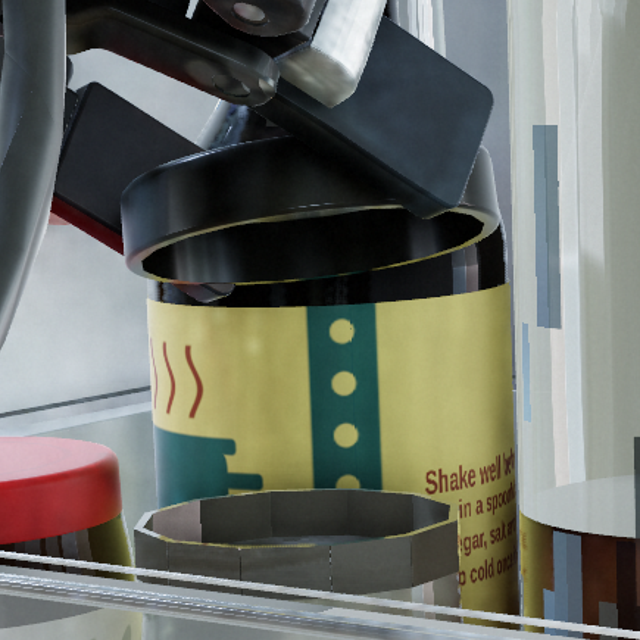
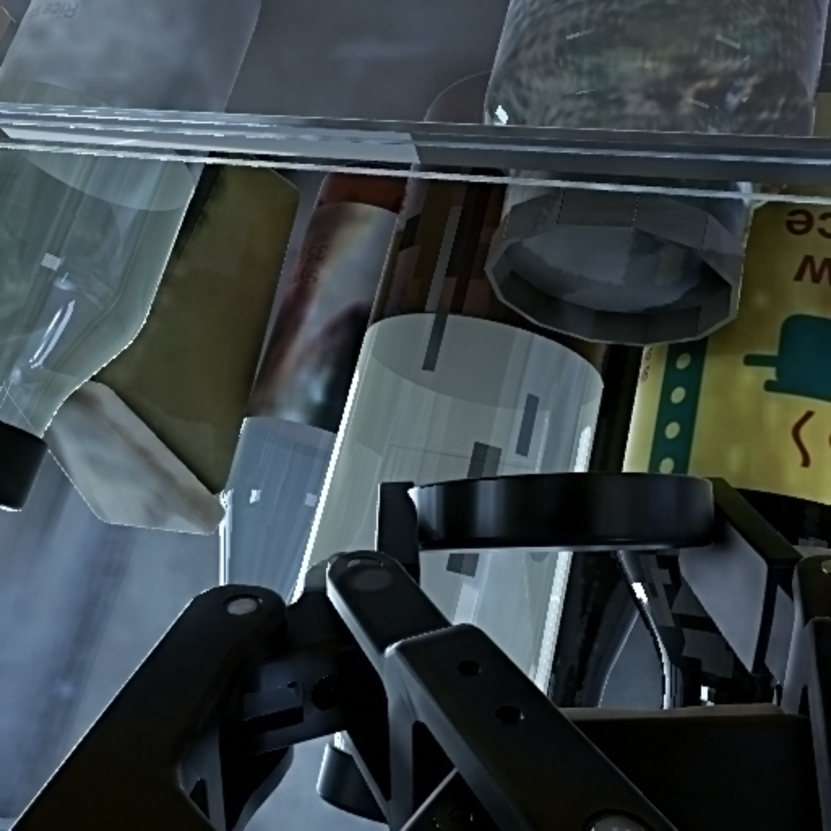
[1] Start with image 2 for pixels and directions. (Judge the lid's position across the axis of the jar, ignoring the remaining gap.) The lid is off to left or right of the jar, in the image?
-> Left
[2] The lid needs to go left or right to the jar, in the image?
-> Right
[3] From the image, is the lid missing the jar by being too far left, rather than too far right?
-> Yes
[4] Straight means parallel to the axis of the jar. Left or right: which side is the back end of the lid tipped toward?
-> Right
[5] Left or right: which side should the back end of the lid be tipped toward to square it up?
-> Left
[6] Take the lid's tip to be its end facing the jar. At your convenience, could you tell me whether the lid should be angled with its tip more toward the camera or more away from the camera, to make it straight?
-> Away
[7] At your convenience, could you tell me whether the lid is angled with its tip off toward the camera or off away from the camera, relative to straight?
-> Toward
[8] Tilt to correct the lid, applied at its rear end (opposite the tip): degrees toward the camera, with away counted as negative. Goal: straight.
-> 8.2°
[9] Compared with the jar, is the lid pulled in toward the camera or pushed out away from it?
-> Pushed out
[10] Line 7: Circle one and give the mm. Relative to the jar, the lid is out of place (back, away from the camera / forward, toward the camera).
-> Back, away from the camera, 2.8 mm
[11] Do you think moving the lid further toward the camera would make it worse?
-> No
